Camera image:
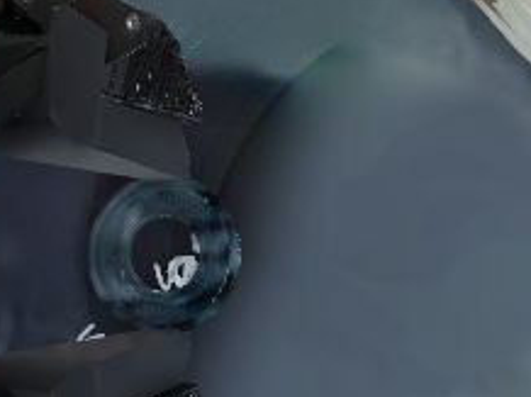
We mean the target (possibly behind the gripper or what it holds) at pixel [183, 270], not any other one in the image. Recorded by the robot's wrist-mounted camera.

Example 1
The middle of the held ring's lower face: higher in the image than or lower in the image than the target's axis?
Higher

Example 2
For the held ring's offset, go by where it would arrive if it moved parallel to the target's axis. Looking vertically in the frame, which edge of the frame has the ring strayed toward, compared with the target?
The top edge

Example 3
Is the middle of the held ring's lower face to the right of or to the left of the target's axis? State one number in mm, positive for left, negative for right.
5

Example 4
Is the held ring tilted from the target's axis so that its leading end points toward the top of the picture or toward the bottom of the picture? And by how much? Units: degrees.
Can't tell exactly from this view: probably between 19.0 degrees up and 11.0 degrees down. A closer look or another angle would help.

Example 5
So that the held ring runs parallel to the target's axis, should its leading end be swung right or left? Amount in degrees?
Hard to tell from this view: probably between 26.0 degrees left and 5.0 degrees right. A closer look or another angle would help.
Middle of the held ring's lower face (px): [165, 254]
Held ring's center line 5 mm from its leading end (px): [162, 254]
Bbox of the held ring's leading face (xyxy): [94, 178, 240, 330]
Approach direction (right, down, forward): [-0.21, 0.02, 0.98]
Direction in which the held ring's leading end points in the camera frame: [-0.13, 0.02, 0.99]
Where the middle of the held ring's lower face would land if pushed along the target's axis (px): [167, 254]
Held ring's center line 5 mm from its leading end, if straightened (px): [163, 253]
